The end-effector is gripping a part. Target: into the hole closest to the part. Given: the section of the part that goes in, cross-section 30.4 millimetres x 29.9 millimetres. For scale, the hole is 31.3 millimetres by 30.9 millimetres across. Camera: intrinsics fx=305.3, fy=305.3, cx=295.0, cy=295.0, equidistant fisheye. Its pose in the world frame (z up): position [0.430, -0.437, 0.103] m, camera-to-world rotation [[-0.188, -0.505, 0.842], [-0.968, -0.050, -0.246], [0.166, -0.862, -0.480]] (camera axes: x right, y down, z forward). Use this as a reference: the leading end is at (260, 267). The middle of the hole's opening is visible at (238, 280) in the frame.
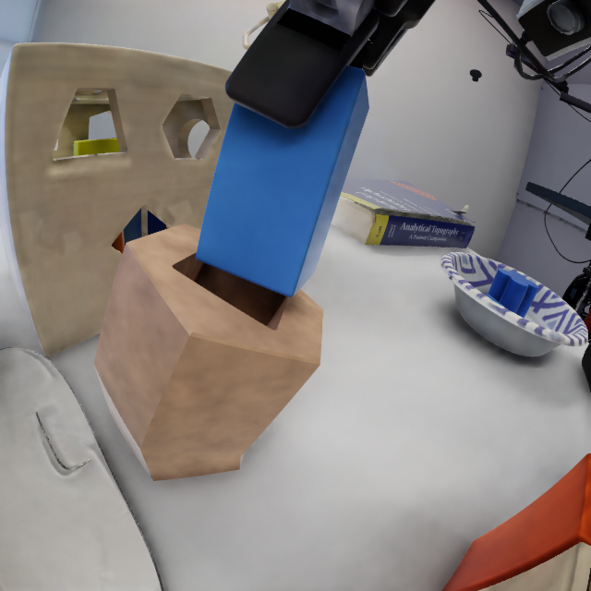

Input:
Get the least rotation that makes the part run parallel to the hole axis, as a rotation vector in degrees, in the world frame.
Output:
[13, -5, -2]

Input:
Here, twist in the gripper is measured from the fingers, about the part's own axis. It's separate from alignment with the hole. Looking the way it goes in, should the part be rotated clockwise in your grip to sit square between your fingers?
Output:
No

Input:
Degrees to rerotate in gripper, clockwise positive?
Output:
-10°

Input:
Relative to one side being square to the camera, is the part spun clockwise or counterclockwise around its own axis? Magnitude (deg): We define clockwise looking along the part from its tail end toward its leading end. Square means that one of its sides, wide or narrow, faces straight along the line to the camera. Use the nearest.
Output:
18° clockwise

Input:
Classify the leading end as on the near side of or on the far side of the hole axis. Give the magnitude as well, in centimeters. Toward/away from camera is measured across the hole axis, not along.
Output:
0.68 cm to the far side

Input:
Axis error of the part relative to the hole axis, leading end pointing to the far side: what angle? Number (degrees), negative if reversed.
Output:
-1

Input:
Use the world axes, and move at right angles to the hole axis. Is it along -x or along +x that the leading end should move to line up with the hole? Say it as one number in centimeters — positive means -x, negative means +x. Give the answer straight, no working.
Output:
0.55

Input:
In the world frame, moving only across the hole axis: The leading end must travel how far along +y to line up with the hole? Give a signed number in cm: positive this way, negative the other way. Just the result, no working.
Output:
0.49

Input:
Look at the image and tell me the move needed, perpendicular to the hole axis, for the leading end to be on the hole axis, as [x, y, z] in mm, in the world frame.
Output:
[-5.5, 4.9, 2.0]

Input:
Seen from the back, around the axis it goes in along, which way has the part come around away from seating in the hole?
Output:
Clockwise

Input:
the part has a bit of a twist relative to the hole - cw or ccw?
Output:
cw

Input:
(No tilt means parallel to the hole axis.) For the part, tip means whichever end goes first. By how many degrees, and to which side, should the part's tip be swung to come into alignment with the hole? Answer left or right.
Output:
14 degrees, left

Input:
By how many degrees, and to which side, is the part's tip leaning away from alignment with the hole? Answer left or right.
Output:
14 degrees, right
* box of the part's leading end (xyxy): [193, 244, 315, 300]
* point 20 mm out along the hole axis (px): (273, 221)
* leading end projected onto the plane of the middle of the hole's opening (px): (253, 278)
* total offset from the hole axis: 0.76 cm
